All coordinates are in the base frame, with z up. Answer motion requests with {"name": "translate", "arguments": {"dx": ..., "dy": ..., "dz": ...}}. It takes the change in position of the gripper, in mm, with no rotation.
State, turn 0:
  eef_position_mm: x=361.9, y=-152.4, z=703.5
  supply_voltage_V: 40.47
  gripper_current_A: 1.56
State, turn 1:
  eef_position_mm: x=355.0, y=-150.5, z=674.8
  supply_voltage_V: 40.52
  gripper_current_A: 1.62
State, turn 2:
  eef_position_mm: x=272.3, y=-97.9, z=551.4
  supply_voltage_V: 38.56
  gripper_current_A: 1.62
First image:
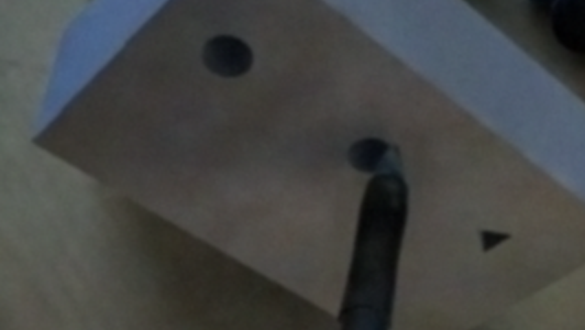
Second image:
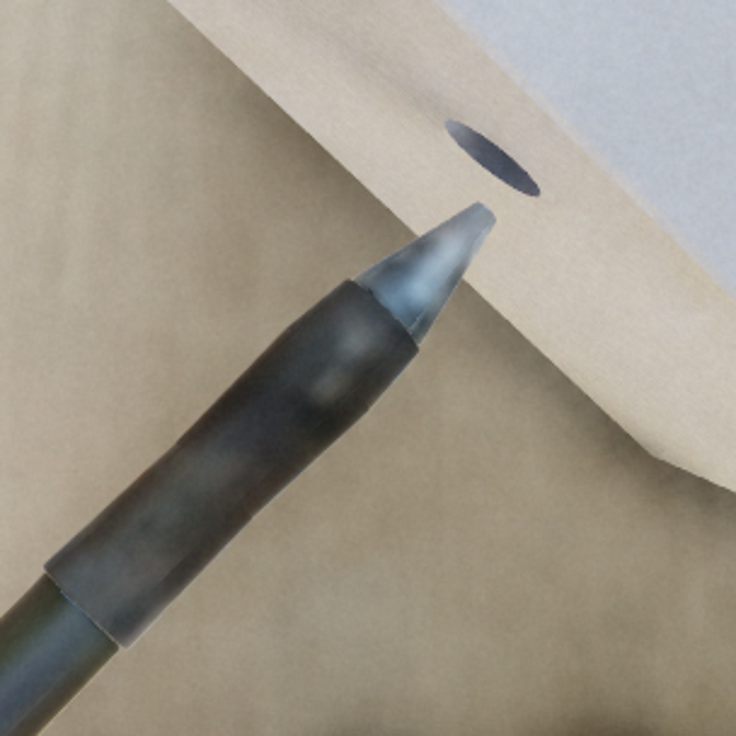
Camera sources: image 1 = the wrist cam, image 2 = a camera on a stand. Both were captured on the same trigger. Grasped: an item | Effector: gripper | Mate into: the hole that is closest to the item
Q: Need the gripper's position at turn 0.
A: x=361.9, y=-152.4, z=703.5
